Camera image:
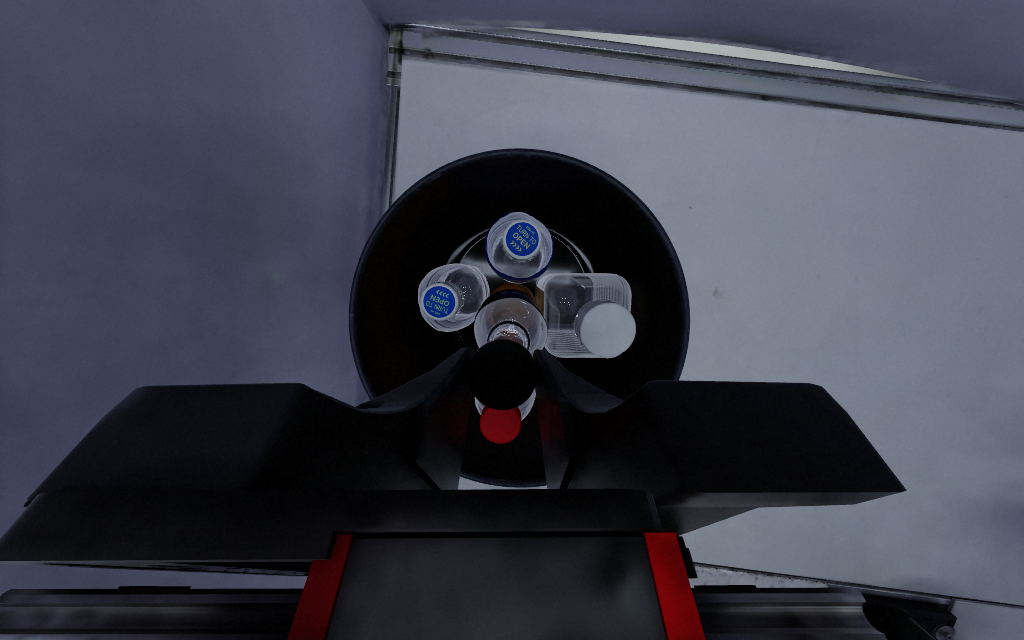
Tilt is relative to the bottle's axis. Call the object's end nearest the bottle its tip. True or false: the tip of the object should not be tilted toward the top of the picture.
False

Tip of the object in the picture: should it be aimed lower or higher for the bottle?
higher

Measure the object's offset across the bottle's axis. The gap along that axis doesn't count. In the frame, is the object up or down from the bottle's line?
It's up from the line in the frame.
